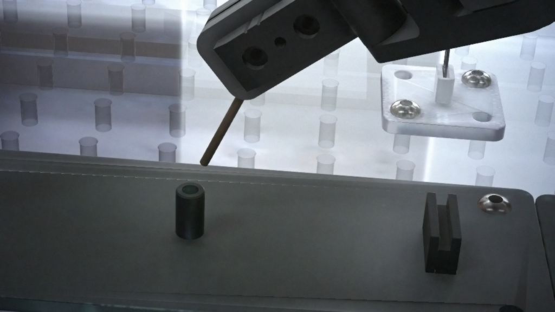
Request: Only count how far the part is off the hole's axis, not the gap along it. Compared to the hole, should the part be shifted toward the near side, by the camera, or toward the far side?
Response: Toward the near side, 6.6 mm.
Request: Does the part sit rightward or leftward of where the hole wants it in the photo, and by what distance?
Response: Rightward, 3.5 mm
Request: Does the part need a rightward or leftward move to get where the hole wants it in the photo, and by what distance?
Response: Leftward, 3.5 mm
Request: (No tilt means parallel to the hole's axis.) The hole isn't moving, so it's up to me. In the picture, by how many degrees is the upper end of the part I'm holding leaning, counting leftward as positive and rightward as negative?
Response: -23°
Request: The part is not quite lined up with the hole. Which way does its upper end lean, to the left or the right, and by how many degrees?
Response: To the right, 23°
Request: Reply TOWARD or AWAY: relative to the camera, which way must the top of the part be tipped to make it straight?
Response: AWAY
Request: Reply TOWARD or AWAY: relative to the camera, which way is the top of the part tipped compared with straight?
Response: TOWARD
